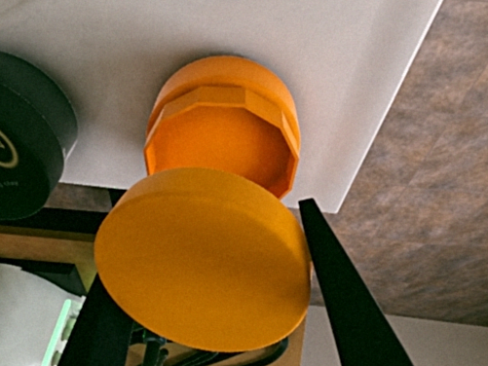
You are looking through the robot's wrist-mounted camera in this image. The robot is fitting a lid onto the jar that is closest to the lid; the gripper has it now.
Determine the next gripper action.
Tilt the lid's rear end 8° right and 10° away from the camera, pivoting on its leading end. Move the lid 1.5 mm right and 7.9 mm toward the camera. Then guide it straight on.
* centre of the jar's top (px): x=218, y=170
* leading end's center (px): x=205, y=253
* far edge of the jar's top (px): x=213, y=221
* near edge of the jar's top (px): x=227, y=101
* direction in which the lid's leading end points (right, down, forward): [0.24, -0.55, 0.80]
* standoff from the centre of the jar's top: 38.0 mm
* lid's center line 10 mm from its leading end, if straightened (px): x=203, y=276
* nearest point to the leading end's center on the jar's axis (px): x=211, y=240
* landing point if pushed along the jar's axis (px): x=214, y=183
